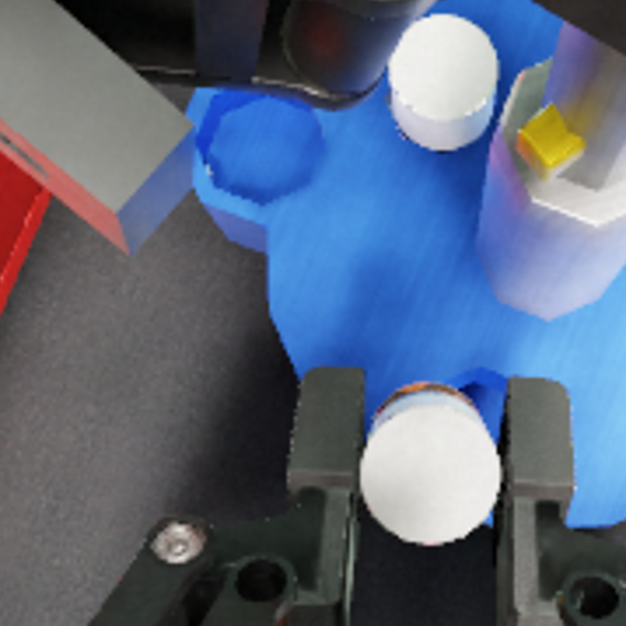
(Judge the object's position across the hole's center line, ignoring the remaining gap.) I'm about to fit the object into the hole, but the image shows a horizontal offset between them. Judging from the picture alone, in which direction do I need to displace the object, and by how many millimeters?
Right, 9.2 mm.

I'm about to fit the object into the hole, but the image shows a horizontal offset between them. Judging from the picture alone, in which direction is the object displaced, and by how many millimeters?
Left, 9.2 mm.

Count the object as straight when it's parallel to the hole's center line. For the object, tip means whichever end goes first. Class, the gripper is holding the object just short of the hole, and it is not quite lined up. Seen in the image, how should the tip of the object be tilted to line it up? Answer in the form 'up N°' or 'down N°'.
down 14°

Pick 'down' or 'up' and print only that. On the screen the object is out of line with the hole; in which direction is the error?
down

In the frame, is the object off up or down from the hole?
down

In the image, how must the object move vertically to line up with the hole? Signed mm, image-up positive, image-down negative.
+3.9 mm
